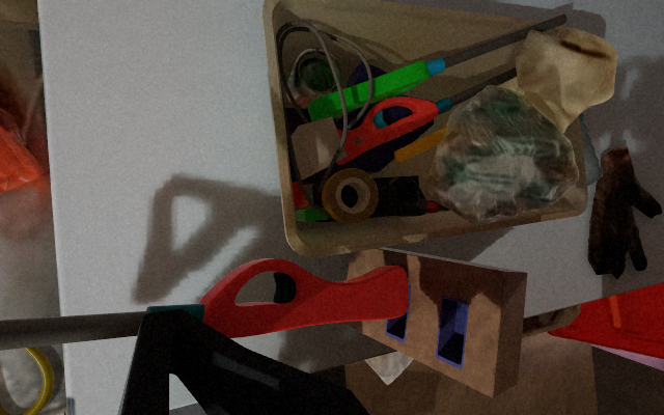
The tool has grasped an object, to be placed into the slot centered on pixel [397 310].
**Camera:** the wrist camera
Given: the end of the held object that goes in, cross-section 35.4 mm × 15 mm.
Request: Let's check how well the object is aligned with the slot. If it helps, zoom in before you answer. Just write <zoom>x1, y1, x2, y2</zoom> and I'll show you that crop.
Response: <zoom>230, 180, 440, 390</zoom>
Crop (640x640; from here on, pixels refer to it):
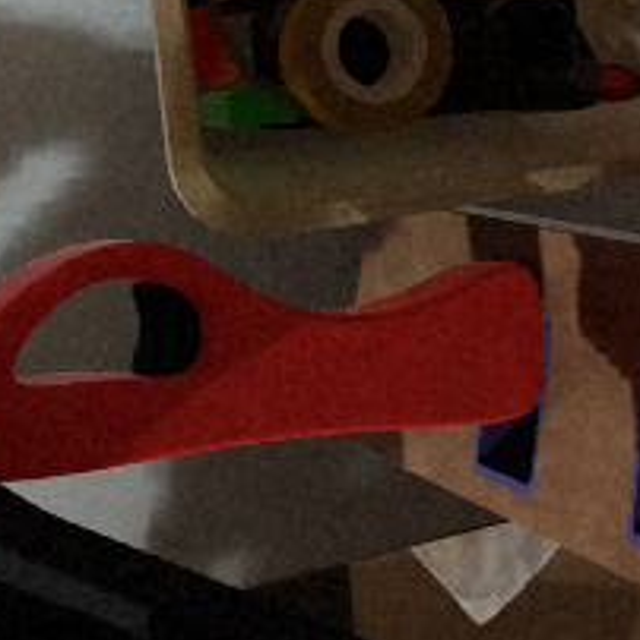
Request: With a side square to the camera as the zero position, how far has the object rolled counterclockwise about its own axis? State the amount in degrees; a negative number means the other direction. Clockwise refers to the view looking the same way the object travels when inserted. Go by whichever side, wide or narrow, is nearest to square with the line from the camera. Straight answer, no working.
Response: -6
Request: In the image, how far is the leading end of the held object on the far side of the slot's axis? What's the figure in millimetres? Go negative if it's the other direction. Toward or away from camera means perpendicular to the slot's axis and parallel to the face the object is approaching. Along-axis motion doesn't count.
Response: -5
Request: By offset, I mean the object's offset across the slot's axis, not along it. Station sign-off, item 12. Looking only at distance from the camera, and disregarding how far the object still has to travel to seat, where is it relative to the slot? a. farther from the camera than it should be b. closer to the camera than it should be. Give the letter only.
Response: b
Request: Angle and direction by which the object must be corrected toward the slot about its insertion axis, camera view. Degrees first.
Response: 10° clockwise
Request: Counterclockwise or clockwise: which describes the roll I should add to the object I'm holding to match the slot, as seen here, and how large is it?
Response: Clockwise, 10°.
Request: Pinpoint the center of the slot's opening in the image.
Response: x=511, y=398
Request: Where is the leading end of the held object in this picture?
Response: x=520, y=335
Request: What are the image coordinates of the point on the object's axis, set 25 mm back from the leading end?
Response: x=453, y=339
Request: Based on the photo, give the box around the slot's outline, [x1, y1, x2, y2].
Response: [476, 316, 548, 486]
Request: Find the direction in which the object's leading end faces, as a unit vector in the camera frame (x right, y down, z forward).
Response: [0.76, 0.14, 0.64]
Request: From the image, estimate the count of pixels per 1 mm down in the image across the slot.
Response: 4.3
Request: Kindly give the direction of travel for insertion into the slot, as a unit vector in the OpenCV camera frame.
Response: [0.76, 0.15, 0.63]
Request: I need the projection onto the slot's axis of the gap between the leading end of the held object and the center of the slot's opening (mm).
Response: 0
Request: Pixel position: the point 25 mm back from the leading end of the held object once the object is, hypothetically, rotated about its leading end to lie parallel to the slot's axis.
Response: x=453, y=338
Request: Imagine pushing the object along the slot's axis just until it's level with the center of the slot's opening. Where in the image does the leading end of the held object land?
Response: x=521, y=335
